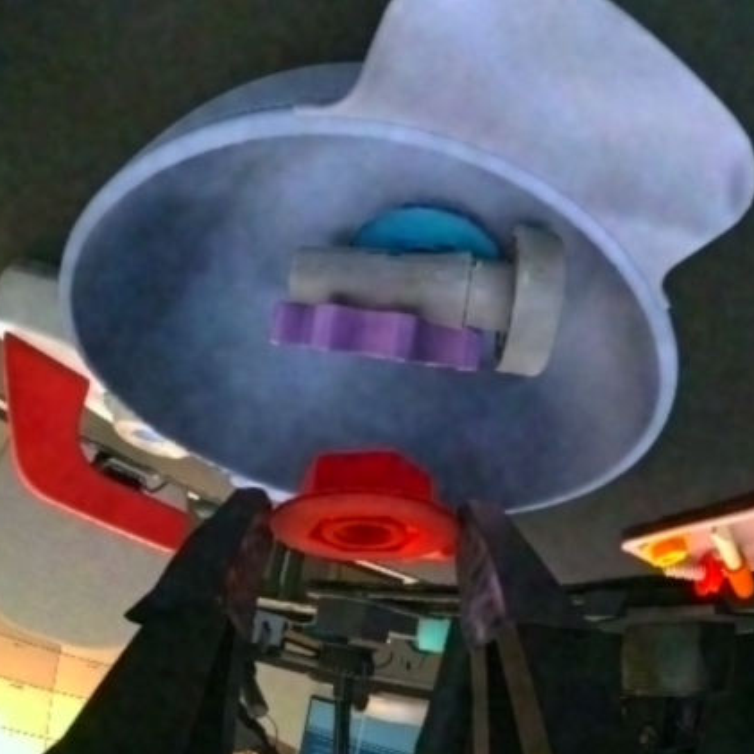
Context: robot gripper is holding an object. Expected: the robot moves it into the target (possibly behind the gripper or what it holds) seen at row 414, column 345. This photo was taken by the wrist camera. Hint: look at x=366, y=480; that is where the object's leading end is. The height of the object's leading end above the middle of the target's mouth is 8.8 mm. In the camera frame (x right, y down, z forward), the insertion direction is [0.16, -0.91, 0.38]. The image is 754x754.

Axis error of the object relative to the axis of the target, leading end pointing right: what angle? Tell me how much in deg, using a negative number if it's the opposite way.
-8

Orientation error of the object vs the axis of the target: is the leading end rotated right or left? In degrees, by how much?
8° left

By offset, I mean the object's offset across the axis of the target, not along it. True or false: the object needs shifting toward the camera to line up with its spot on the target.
True

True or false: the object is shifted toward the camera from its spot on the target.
False

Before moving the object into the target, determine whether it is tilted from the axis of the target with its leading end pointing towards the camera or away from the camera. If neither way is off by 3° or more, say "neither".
Away

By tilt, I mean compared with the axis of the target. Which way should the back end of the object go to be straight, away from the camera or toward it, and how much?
Away from the camera, 7 degrees.
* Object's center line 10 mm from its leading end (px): x=364, y=525
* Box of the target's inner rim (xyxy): [74, 140, 657, 512]
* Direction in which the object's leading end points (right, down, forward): [0.01, -0.89, 0.46]
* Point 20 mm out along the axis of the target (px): x=323, y=512
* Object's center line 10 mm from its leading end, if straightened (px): x=357, y=526
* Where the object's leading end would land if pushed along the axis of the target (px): x=373, y=441
